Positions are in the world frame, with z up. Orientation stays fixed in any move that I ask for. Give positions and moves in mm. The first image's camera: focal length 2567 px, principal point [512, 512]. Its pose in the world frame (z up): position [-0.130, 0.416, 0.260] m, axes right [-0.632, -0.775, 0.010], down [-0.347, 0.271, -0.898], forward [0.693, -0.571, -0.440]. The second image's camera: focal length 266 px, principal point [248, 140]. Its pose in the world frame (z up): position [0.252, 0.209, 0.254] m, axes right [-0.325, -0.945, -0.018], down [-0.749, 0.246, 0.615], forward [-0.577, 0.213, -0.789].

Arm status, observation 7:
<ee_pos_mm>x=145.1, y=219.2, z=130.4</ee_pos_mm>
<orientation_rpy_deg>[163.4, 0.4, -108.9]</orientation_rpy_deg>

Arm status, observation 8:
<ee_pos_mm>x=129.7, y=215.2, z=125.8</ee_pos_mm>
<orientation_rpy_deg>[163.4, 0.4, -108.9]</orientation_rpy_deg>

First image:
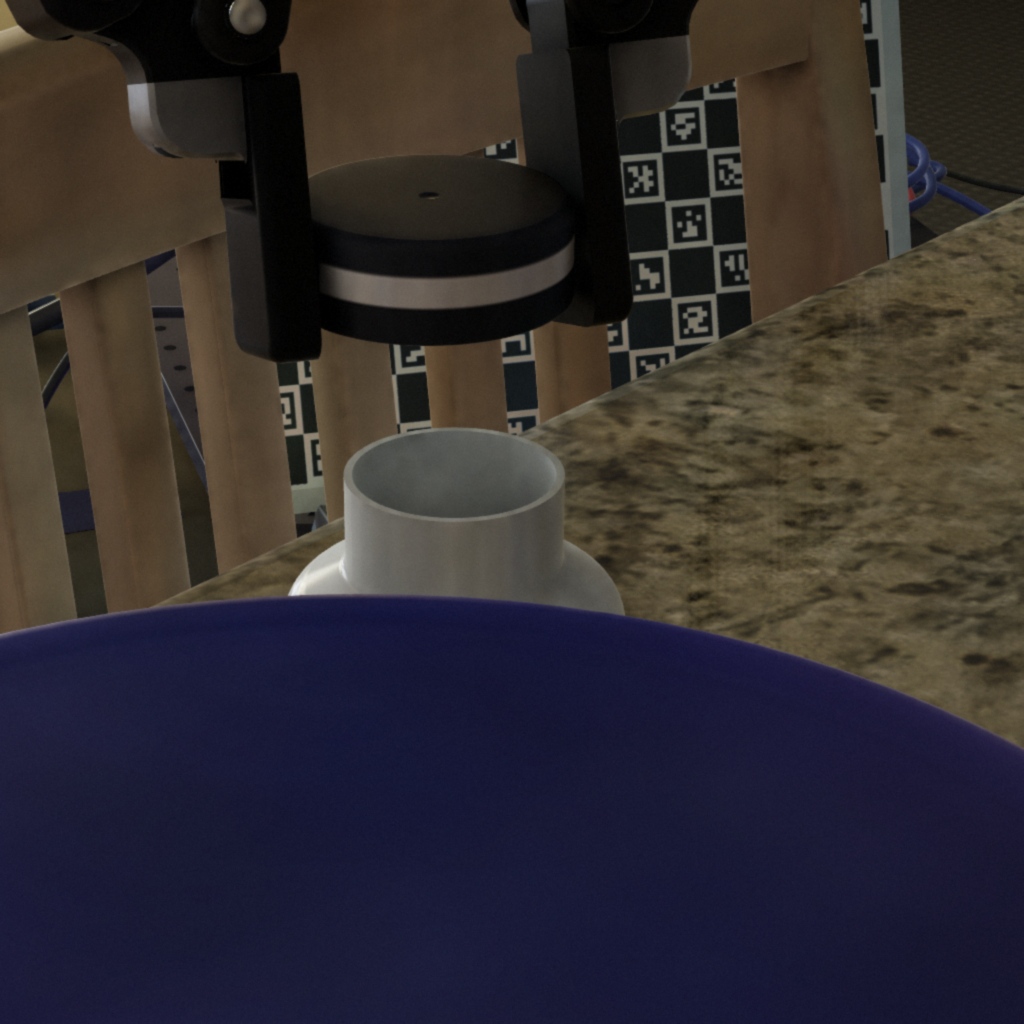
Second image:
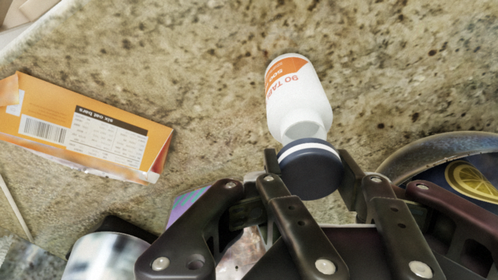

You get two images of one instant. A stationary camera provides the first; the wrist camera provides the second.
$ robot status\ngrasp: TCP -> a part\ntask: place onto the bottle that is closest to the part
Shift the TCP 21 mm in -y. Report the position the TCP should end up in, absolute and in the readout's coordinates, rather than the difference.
x=129.7, y=194.2, z=125.8
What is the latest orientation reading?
[163.4, 0.4, -108.9]
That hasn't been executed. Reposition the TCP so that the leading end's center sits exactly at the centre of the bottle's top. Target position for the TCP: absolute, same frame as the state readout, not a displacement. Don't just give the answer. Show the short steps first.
Now at x=129.7, y=215.2, z=125.8
Move by x=-2.8, y=-2.0, z=-26.8
x: 129.7 - 2.8 = 126.9
y: 215.2 - 2.0 = 213.2
z: 125.8 - 26.8 = 99.0
Answer: x=126.9, y=213.2, z=99.0
